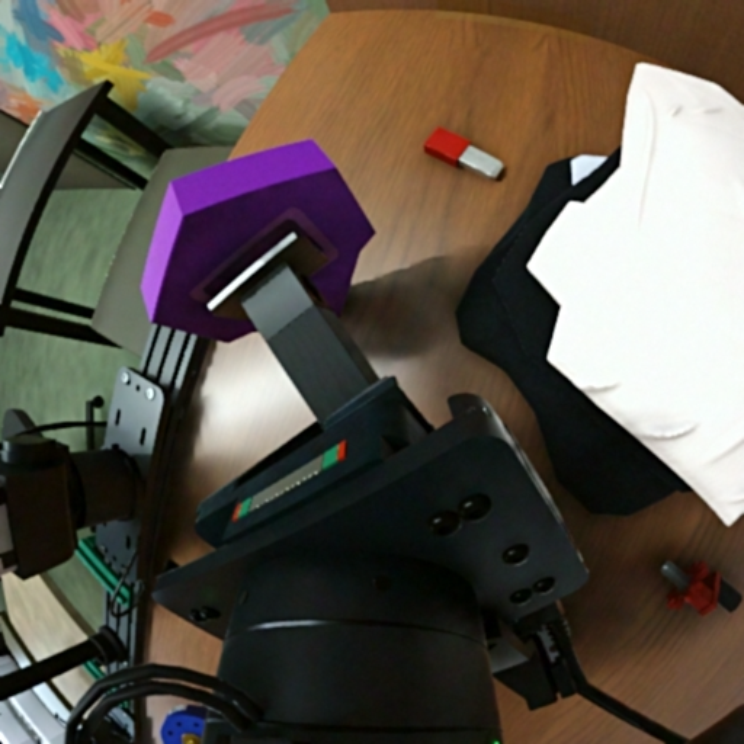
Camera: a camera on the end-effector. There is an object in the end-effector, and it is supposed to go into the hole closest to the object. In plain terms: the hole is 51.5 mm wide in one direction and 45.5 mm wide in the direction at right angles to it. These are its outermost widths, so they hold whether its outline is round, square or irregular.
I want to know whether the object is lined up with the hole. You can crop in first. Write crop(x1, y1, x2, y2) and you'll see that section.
crop(120, 140, 450, 470)
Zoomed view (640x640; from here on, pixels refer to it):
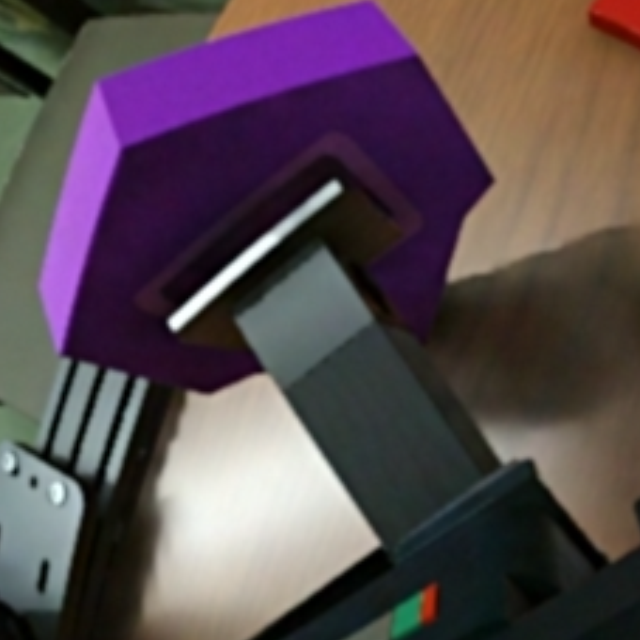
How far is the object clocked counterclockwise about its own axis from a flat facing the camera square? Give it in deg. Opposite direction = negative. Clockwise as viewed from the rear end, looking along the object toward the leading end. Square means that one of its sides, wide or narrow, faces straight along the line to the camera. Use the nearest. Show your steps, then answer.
Across its leading end, its midline runs from (210, 329) to (370, 198)
Square to the camera, that would run from (200, 325) to (375, 207)
So it's rolled about 14° counterclockwise
=> +14
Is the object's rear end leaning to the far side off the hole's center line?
yes
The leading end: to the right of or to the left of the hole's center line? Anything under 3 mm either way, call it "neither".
neither
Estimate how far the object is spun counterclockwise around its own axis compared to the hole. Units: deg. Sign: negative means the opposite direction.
-1
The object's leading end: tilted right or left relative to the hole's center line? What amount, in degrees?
left, 5 degrees
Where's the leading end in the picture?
(286, 264)
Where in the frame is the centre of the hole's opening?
(288, 256)
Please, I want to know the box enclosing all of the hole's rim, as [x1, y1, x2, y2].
[153, 148, 407, 339]
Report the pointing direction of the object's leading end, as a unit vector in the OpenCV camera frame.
[-0.57, -0.82, 0.03]
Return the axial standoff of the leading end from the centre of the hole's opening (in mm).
4.3 mm
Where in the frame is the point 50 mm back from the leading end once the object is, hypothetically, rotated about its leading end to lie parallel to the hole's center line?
(383, 441)
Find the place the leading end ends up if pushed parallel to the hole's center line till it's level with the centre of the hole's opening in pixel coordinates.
(279, 251)
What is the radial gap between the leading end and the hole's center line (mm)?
4.0 mm
